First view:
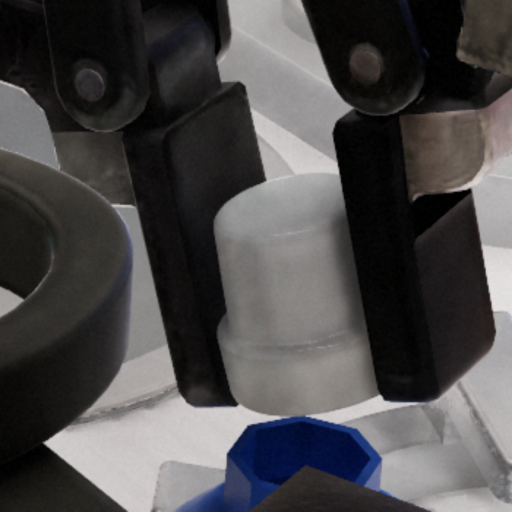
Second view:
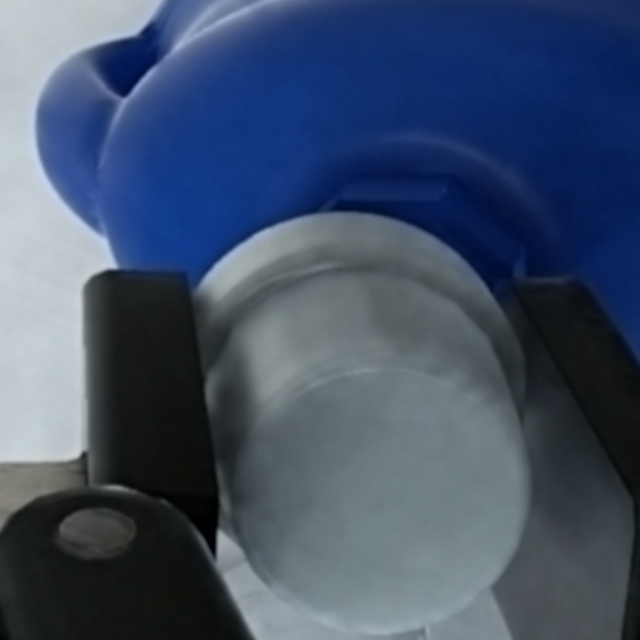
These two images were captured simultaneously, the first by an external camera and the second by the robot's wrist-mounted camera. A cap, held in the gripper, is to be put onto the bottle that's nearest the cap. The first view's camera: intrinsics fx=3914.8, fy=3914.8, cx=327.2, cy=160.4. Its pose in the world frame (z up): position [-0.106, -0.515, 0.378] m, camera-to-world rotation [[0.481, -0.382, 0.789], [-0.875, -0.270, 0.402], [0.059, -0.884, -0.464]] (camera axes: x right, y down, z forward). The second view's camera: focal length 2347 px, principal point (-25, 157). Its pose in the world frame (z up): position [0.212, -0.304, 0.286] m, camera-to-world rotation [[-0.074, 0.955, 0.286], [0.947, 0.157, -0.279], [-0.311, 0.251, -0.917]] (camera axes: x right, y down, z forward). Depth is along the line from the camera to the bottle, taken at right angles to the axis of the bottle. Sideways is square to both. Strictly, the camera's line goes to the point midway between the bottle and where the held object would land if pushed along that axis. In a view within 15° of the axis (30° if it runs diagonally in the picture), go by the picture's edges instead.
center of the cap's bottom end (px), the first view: (327, 371)
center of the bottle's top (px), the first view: (304, 455)
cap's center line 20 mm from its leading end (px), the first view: (294, 229)
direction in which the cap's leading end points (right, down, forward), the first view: [0.21, 0.90, 0.37]
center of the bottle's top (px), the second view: (393, 315)
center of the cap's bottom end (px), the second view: (337, 376)
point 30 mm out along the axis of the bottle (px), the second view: (326, 458)
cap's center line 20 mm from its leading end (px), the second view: (373, 477)
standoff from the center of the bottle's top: 12.9 mm
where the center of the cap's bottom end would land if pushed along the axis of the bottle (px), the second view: (365, 320)
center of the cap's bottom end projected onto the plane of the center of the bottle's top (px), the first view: (321, 457)
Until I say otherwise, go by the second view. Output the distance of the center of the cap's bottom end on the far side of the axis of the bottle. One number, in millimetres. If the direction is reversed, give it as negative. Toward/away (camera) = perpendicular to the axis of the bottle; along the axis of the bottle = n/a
1.4
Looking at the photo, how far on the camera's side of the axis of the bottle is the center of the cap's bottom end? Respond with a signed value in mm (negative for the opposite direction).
-1.4
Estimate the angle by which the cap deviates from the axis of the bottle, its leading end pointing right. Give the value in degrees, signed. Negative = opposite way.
-14
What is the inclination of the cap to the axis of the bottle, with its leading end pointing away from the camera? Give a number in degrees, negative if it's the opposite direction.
8
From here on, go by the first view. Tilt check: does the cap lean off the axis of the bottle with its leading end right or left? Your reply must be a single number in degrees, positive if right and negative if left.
15
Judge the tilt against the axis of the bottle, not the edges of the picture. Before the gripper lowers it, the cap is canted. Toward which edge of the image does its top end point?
Left
